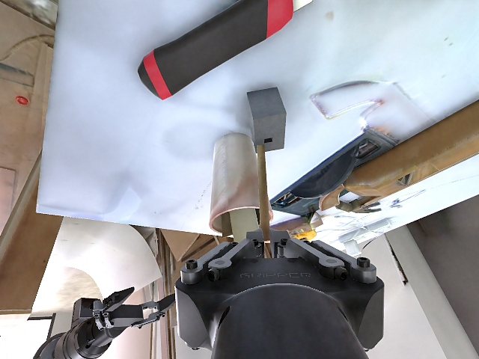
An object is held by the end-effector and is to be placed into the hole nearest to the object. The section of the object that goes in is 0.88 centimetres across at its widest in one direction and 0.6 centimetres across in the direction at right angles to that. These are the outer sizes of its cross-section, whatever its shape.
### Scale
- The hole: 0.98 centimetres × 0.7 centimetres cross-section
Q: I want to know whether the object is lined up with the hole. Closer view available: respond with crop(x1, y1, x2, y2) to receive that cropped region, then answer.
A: crop(220, 90, 320, 190)
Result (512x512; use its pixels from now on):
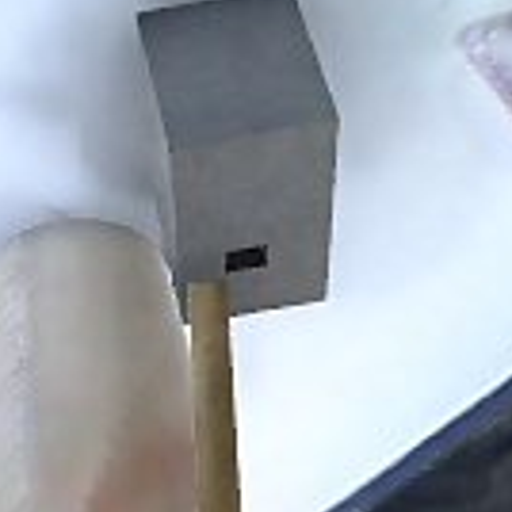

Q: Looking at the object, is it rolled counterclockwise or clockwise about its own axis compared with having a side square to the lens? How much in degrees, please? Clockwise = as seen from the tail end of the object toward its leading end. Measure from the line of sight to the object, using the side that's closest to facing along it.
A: Unclear from this view: somewhere between 20 degrees clockwise and 15 degrees counterclockwise. A closer look or another angle would help.

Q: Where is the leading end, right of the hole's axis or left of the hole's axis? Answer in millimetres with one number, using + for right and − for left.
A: -10.2

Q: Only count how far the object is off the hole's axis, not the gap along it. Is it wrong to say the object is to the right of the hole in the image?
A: Yes

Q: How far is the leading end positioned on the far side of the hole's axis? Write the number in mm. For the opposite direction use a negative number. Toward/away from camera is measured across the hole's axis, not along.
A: -3.7

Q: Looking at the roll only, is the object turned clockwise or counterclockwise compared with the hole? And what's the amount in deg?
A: Unclear from this view: somewhere between 5 degrees clockwise and 30 degrees counterclockwise. A closer look or another angle would help.

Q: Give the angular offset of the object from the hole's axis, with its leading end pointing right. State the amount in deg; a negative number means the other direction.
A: 8
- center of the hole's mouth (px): [246, 258]
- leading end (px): [207, 290]
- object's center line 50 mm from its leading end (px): [218, 479]
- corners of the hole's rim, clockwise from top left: [225, 252], [268, 244], [267, 265], [225, 272]
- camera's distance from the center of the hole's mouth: 29.3 cm
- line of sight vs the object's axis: 49 degrees
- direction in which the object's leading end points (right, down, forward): [0.00, -0.84, 0.55]
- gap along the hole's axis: 8.9 mm
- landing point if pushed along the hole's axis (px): [200, 260]
